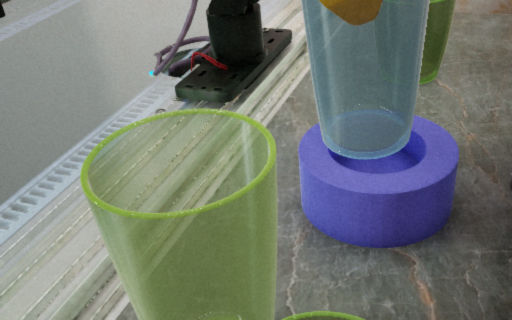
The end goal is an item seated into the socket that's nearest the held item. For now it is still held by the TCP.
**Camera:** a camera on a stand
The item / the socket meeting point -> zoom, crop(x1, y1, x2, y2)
crop(242, 0, 512, 270)
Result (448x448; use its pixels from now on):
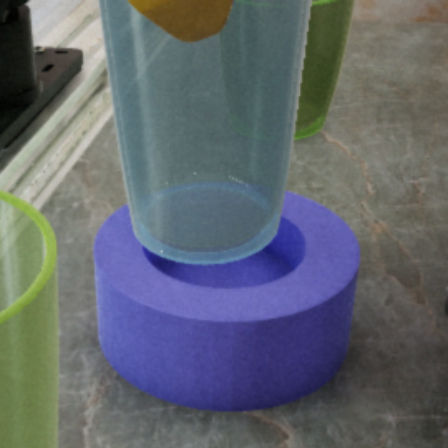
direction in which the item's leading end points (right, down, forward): [0.12, 0.80, 0.58]
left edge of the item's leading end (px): [133, 223]
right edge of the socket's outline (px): [306, 244]
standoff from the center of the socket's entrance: 3.7 mm
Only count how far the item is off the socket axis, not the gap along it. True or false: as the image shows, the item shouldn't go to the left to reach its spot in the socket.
True
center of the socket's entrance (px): [223, 242]
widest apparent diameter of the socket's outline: 164 px
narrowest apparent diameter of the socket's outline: 85 px
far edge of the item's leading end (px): [206, 185]
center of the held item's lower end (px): [204, 223]
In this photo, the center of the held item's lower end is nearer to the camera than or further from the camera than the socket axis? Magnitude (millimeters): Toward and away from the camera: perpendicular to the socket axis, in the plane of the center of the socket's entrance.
further, 9.8 mm
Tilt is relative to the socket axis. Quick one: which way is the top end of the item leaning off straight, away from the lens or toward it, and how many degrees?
Toward the lens, 3°
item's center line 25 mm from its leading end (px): [204, 175]
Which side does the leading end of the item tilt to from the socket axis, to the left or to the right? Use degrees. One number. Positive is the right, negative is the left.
1
